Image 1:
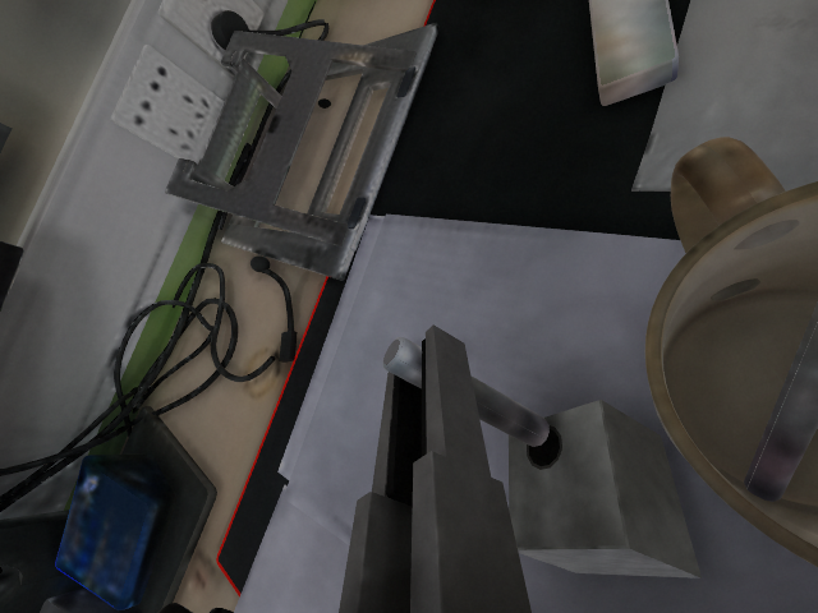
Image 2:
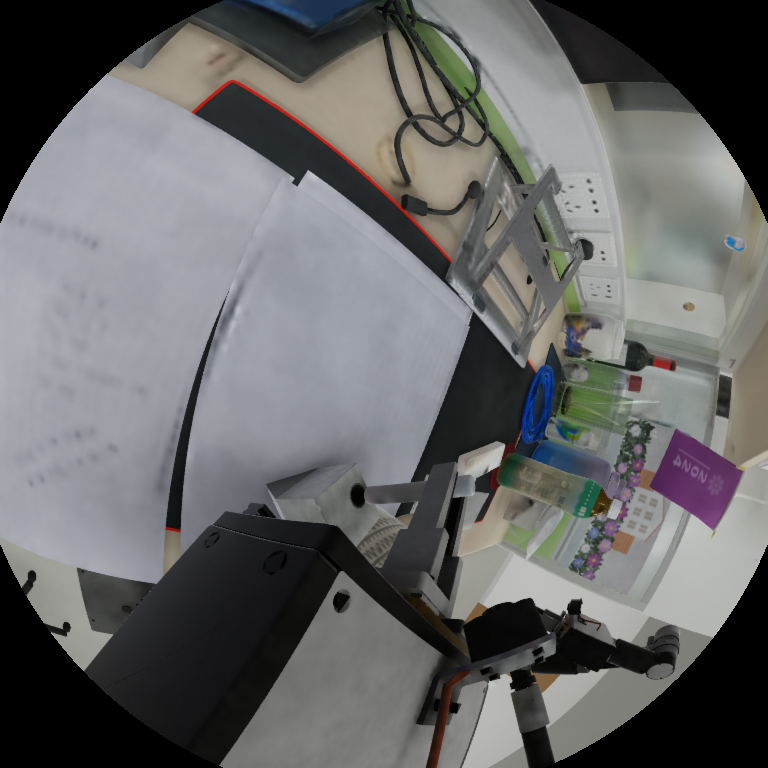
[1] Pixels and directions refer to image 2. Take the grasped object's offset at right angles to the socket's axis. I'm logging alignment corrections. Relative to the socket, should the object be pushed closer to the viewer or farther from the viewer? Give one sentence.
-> It should be pushed closer to the viewer.
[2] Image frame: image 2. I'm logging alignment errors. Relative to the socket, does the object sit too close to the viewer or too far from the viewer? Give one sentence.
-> It sits too far from the viewer.
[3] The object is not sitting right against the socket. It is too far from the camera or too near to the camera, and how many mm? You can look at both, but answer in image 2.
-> Too far from the camera, by 3.8 mm.
